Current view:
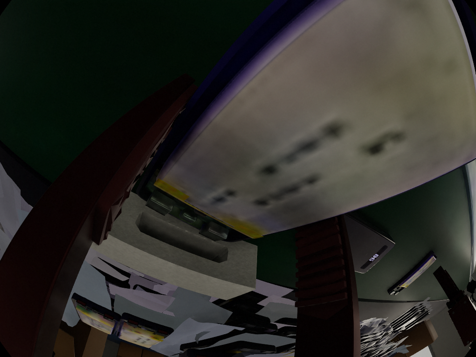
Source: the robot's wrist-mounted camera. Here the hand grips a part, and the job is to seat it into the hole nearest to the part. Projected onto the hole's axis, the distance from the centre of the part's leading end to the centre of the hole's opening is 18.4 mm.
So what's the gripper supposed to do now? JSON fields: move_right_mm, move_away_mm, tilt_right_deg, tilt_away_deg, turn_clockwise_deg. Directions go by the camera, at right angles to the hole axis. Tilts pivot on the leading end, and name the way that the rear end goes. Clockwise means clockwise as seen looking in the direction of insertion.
{"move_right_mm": 6.9, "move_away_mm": -3.1, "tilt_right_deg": -13, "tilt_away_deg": 13, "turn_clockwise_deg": 0}
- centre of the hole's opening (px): (183, 239)
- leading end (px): (185, 216)
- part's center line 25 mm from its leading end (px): (204, 206)
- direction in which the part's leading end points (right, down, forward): [-0.60, 0.36, 0.72]
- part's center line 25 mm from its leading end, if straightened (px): (200, 191)
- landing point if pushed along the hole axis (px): (176, 230)
